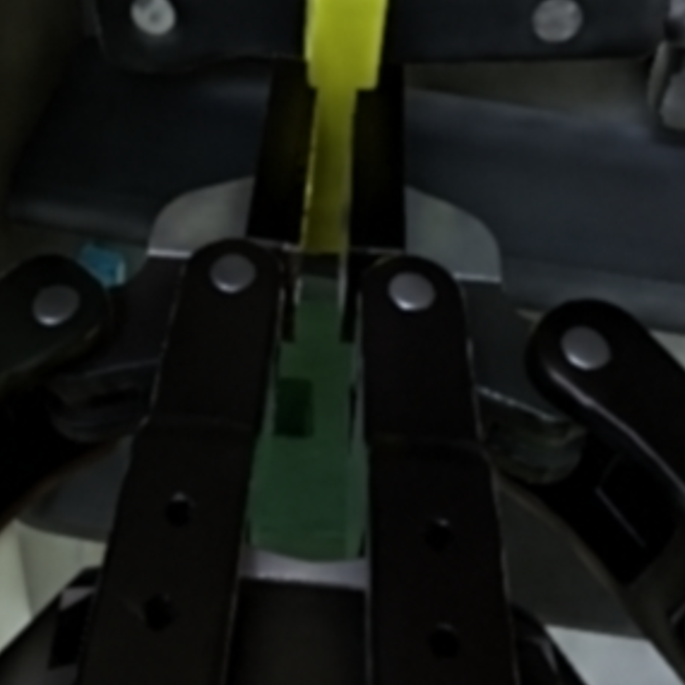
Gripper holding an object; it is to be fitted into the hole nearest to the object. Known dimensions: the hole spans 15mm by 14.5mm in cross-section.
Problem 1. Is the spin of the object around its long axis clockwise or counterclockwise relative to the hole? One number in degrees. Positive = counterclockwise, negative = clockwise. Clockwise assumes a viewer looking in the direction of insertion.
+4
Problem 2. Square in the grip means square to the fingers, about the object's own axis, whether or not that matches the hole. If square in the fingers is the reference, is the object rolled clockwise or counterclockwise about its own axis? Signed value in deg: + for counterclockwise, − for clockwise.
+8
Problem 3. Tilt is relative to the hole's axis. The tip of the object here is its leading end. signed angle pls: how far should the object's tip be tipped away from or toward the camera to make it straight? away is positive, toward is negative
-4°
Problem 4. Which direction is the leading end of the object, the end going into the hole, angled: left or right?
right
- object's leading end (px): (326, 231)
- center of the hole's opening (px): (281, 405)
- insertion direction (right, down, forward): [-0.13, 0.67, 0.73]
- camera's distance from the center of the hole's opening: 21.3 cm
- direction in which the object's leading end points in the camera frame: [-0.02, 0.65, 0.76]
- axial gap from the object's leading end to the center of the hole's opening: 59.0 mm
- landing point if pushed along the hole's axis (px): (281, 407)
